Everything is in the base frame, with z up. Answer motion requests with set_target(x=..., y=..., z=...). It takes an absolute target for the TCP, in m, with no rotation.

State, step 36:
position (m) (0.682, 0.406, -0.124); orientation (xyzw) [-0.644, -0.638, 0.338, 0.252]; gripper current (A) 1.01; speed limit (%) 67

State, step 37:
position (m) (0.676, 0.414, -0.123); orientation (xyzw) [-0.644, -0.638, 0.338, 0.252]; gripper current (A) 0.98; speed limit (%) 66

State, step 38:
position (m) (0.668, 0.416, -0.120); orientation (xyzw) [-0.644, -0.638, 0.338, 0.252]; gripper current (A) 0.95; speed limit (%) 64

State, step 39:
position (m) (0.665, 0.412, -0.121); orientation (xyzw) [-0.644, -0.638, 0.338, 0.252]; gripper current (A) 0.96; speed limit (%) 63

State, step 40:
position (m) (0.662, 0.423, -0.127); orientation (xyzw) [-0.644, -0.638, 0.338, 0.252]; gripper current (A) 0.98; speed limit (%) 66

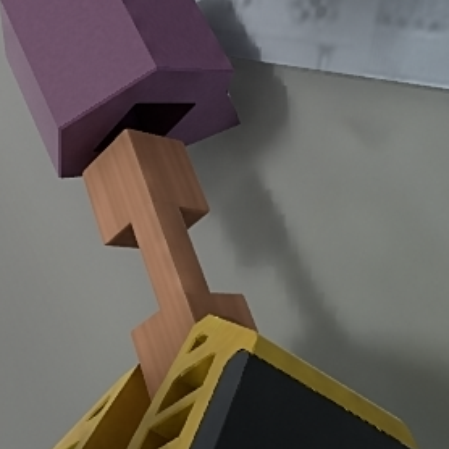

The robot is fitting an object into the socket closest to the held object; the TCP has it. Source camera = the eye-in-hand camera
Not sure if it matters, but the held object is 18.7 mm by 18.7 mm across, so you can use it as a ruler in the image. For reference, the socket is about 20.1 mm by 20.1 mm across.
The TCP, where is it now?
(0.662, 0.423, -0.127)
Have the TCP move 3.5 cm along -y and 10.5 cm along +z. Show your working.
Now at (0.662, 0.423, -0.127)
Move by (0.000, -0.035, 0.105)
x: 0.662 + 0.000 = 0.662
y: 0.423 - 0.035 = 0.388
z: -0.127 + 0.105 = -0.022
Final answer: set_target(x=0.662, y=0.388, z=-0.022)
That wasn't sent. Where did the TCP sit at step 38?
(0.668, 0.416, -0.120)
